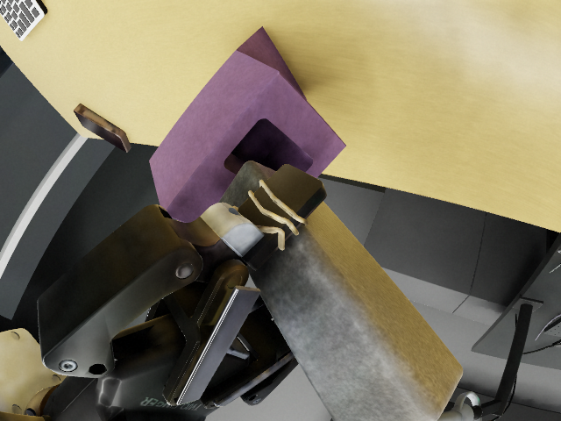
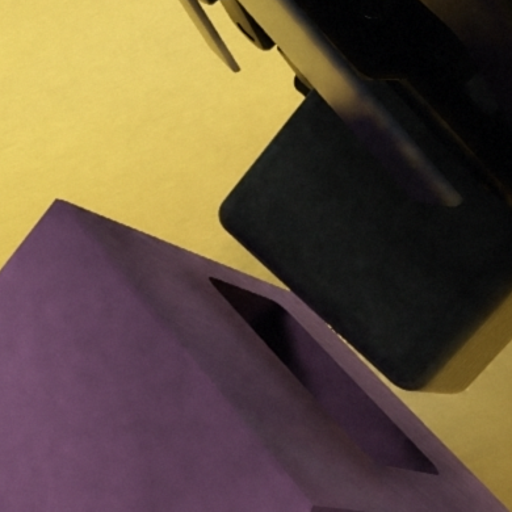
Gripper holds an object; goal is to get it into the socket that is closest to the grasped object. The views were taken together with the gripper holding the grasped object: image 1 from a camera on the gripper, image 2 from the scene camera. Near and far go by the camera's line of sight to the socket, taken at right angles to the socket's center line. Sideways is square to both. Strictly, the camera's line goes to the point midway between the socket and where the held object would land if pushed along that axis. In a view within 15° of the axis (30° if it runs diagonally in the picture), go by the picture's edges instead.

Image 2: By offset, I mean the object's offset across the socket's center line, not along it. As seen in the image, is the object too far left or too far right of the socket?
Too far left

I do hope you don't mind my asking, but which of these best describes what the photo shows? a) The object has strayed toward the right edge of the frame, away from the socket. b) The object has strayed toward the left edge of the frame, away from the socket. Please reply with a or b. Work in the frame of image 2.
b

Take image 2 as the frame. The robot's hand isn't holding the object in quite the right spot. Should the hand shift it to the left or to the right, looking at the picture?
It should shift it to the right.

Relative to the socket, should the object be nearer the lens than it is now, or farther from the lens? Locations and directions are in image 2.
Farther

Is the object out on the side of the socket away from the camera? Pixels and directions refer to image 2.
No

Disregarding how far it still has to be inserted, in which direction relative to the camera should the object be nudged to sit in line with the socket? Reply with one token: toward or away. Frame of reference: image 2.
away
